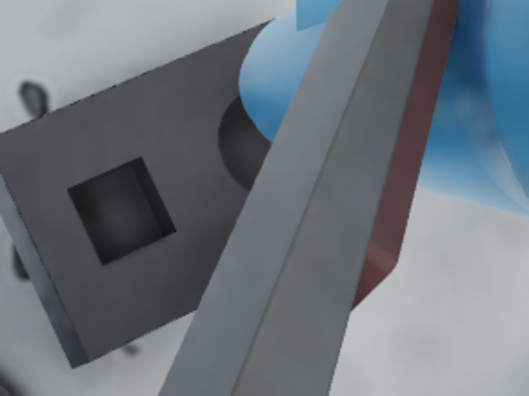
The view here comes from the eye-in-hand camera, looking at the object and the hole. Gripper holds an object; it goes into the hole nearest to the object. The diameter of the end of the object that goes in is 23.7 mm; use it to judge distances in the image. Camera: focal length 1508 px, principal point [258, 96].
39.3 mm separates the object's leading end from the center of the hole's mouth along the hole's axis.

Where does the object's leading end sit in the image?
[292, 84]

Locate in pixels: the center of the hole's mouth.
[273, 141]

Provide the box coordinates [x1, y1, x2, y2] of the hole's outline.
[218, 86, 326, 197]

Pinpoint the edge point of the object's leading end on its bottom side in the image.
[290, 139]

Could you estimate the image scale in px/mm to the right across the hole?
4.2

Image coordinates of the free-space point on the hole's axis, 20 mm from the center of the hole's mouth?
[301, 122]

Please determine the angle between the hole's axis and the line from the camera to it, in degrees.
22°

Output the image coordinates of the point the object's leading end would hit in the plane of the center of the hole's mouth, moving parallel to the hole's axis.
[237, 126]

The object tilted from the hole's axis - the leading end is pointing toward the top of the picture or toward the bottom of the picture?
Up

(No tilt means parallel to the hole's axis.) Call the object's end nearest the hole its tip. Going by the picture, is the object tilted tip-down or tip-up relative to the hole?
tip-up

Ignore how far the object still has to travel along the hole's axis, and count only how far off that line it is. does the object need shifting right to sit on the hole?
yes

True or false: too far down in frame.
False

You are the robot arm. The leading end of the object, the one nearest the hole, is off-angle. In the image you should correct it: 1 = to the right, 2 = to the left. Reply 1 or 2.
2

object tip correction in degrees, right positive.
-6
